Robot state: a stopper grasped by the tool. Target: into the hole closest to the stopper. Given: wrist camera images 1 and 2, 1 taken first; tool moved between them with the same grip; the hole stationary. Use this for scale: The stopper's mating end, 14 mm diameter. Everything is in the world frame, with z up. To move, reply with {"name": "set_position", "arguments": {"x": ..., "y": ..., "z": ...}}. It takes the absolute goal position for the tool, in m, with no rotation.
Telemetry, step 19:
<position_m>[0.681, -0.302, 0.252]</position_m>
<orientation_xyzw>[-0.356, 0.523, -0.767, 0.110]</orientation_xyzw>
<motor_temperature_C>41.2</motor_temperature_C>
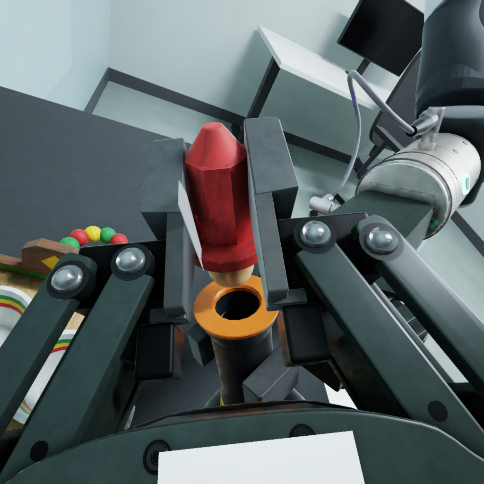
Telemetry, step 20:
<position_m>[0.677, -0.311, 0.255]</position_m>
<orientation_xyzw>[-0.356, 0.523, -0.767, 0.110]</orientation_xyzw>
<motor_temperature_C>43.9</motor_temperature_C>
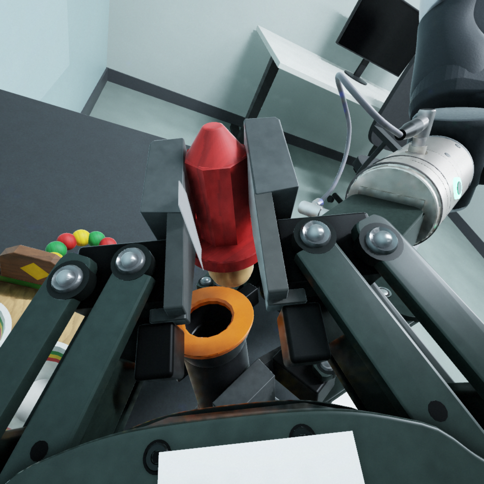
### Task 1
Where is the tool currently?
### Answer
[0.677, -0.311, 0.255]
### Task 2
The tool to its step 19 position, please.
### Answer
{"name": "set_position", "arguments": {"x": 0.681, "y": -0.302, "z": 0.252}}
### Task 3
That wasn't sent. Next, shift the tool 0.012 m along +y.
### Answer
{"name": "set_position", "arguments": {"x": 0.677, "y": -0.299, "z": 0.255}}
